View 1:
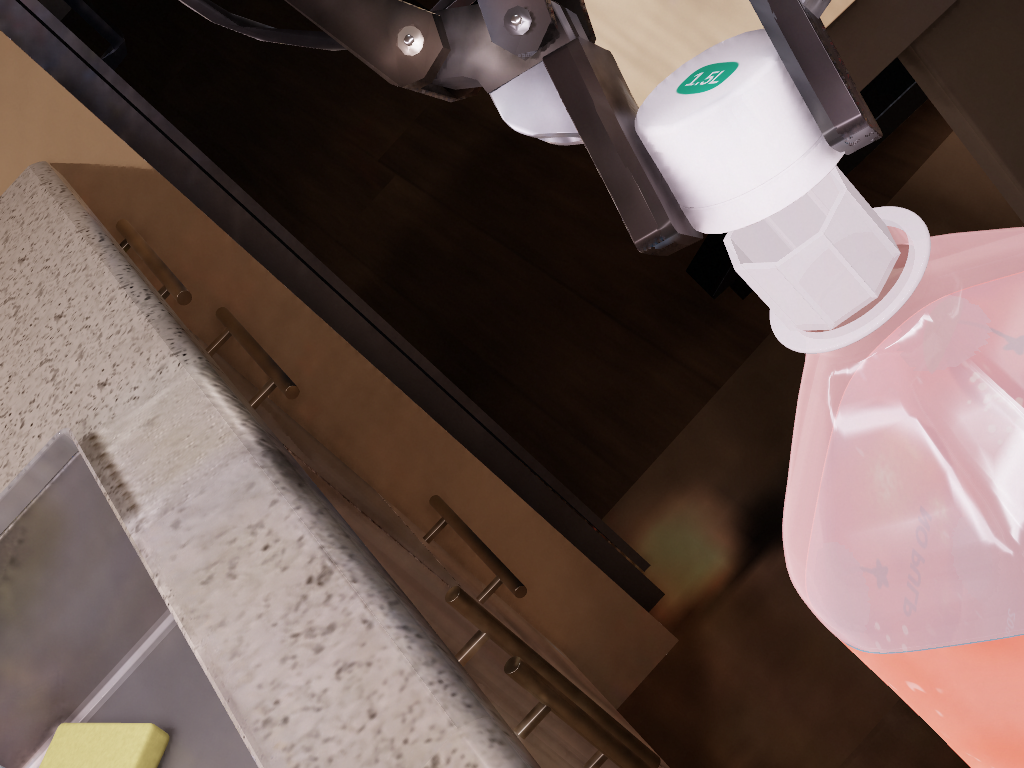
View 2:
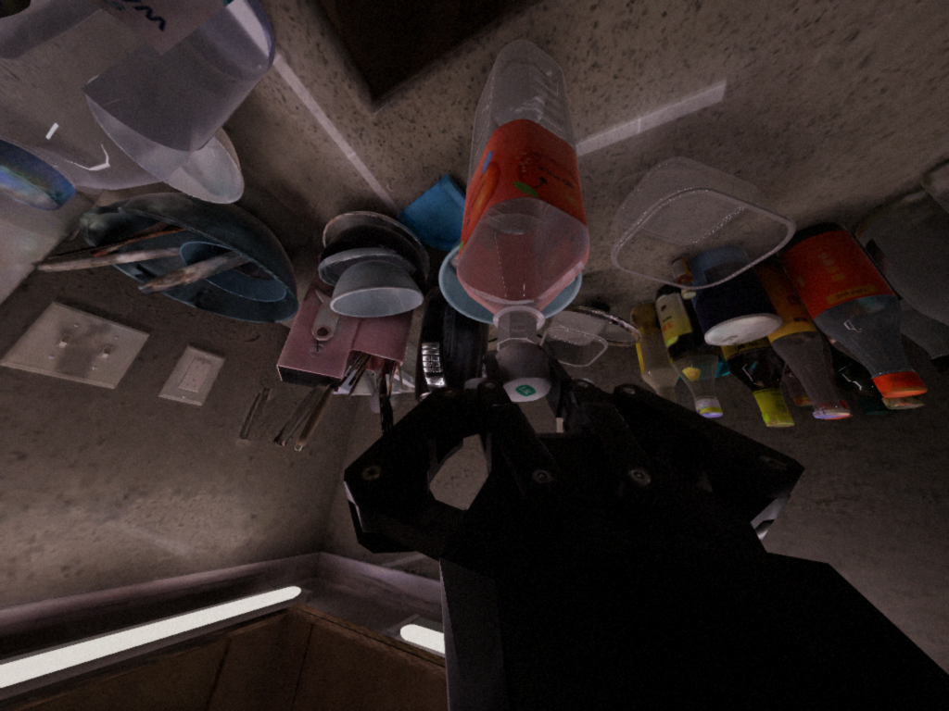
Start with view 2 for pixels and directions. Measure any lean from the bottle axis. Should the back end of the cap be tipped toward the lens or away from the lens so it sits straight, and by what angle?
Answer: Away from the lens, 10°
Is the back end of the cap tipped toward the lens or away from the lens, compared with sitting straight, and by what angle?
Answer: Toward the lens, 10°
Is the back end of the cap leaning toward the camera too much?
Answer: Yes
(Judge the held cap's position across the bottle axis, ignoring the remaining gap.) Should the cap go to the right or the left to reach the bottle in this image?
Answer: The left
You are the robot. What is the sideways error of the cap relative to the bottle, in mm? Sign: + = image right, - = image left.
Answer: +2.4 mm
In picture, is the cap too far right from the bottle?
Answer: Yes
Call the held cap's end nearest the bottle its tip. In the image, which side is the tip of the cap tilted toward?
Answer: Left
